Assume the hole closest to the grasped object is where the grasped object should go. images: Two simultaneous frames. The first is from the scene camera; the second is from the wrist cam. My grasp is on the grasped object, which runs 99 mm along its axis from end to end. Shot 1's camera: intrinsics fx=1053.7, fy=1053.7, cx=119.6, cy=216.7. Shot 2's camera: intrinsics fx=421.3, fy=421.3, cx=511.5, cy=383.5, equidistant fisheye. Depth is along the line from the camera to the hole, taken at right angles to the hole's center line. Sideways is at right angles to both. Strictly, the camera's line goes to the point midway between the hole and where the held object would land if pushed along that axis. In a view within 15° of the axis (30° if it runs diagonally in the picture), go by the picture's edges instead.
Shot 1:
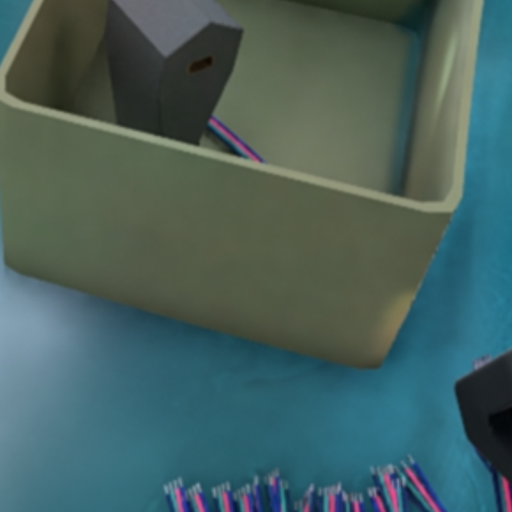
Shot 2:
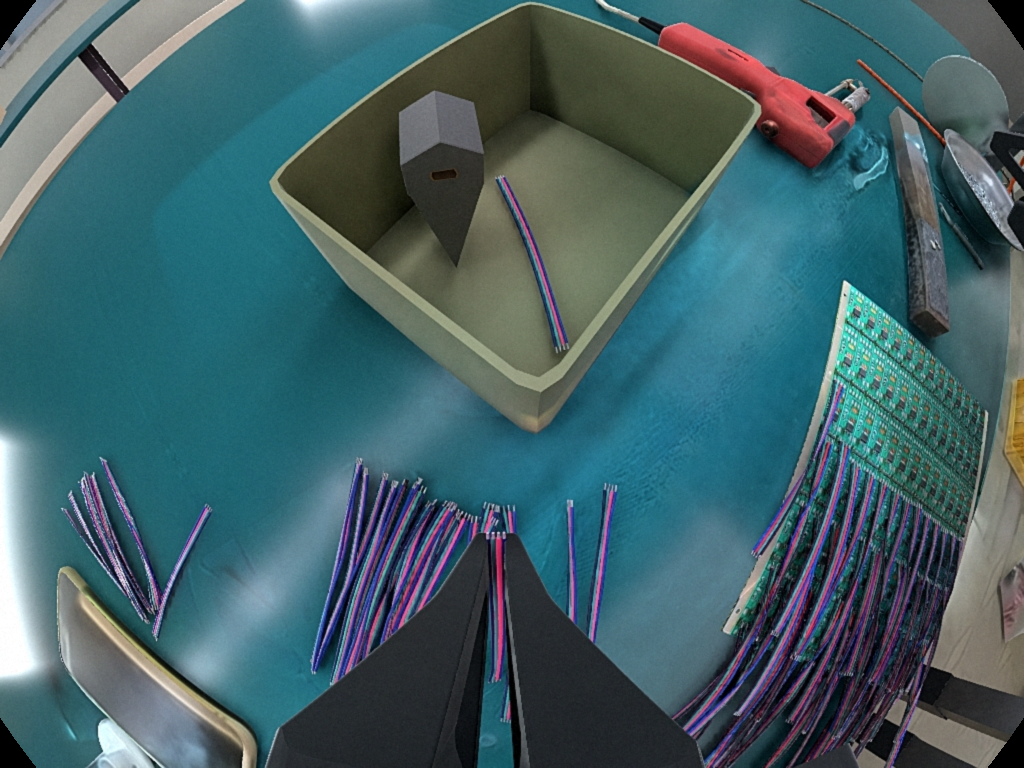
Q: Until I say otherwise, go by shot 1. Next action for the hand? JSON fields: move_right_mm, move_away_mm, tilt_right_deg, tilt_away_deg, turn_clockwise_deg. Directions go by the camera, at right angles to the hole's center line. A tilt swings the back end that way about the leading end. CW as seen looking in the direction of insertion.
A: {"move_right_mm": -1.7, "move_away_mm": 2.2, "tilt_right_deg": 32, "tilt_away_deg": -33, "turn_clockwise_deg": 0}
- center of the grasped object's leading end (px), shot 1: (481, 357)
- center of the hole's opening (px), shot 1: (200, 64)
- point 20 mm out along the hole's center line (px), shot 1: (243, 110)
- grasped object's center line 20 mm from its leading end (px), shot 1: (495, 441)
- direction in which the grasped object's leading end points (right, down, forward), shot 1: [-0.20, -0.97, -0.12]
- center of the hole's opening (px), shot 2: (444, 174)
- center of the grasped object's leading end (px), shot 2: (495, 532)
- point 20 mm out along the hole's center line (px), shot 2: (449, 221)
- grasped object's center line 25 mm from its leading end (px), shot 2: (495, 589)
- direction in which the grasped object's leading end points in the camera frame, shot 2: [0.03, -0.88, -0.48]
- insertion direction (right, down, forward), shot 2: [-0.17, -0.96, 0.24]
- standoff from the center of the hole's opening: 109.4 mm
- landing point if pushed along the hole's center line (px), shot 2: (443, 169)
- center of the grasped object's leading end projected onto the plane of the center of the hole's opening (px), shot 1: (202, 57)
